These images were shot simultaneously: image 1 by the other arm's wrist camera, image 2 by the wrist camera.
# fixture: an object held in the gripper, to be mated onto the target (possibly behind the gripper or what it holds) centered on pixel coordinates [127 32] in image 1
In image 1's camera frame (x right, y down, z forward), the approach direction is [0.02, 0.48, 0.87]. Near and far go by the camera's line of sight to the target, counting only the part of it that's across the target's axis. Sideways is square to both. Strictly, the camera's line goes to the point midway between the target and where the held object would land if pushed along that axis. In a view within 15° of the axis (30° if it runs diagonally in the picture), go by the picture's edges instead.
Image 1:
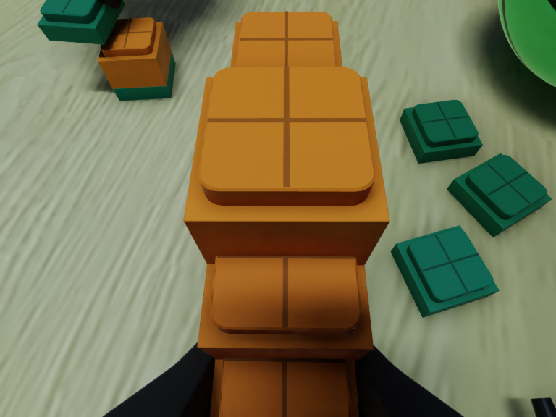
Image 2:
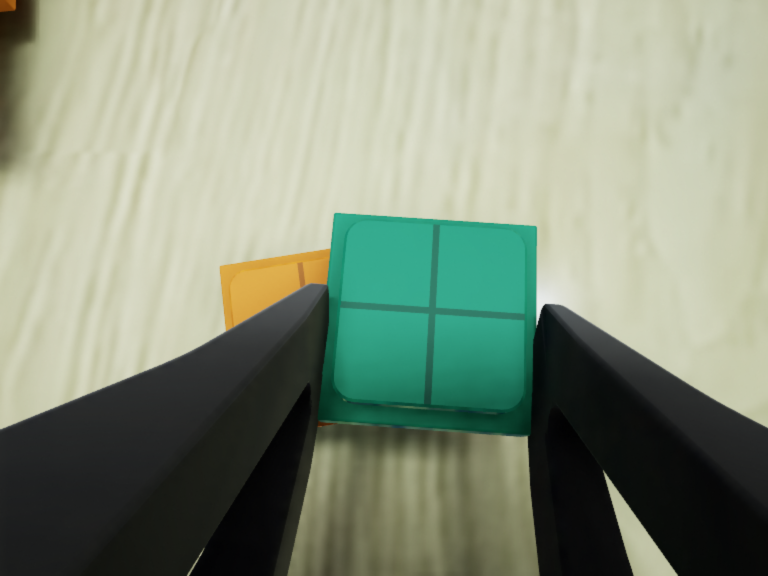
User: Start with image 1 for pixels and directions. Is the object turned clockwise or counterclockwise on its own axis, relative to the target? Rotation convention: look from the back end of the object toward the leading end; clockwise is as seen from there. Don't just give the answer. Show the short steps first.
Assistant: Across its leading end, its midline runs from (61, 20) to (115, 23)
Matched to the target, that would run from (59, 24) to (116, 19)
So it's rolled about 13° clockwise
Final answer: Clockwise

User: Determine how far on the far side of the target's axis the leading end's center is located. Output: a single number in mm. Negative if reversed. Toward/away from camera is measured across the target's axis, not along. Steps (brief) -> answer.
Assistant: Leading end at (88, 21), target at (127, 32)
Gap along the axis ≈ 5.1 mm
Pushed straight on, it lands at (92, 30)
Its miss has a component of 12.3 px to the far side
Scale that way ≈ 1.11 px/mm
Offset = 12.3 / 1.11 = 11.1 mm
Final answer: +11.1

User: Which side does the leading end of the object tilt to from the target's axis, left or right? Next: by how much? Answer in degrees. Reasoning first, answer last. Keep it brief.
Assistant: Leading end at (88, 21)
10 mm back along its center line: (77, 4)
If it were straight, that would be at (78, 3)
The difference has a component of 1.4 px left
At about 2.04 px/mm, that's 1.4 / 2.04 = 0.7 mm
Its back end leans asin(0.7 / 10) = 4° that way, so its leading end points right
Final answer: 4 degrees right

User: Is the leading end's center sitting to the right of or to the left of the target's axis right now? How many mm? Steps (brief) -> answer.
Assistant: Leading end at (88, 21), target at (127, 32)
Gap along the axis ≈ 5.1 mm
Pushed straight on, it lands at (92, 30)
Its miss has a component of 31.4 px left
Scale that way ≈ 1.88 px/mm
Offset = 31.4 / 1.88 = 16.7 mm
Final answer: 16.7 mm left
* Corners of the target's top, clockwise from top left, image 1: (107, 18), (155, 16), (149, 47), (98, 49)
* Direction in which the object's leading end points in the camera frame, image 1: [0.05, 0.42, 0.91]
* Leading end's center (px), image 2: (425, 330)
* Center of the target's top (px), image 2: (309, 333)
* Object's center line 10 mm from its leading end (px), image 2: (430, 317)
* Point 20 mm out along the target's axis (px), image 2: (285, 317)
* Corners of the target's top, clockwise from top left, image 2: (225, 271), (374, 247), (397, 400), (240, 424)
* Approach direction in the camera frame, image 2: [0.04, 0.19, 0.98]
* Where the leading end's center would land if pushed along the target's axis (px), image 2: (424, 333)

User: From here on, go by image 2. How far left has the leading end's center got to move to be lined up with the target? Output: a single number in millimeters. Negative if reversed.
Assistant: +20.1
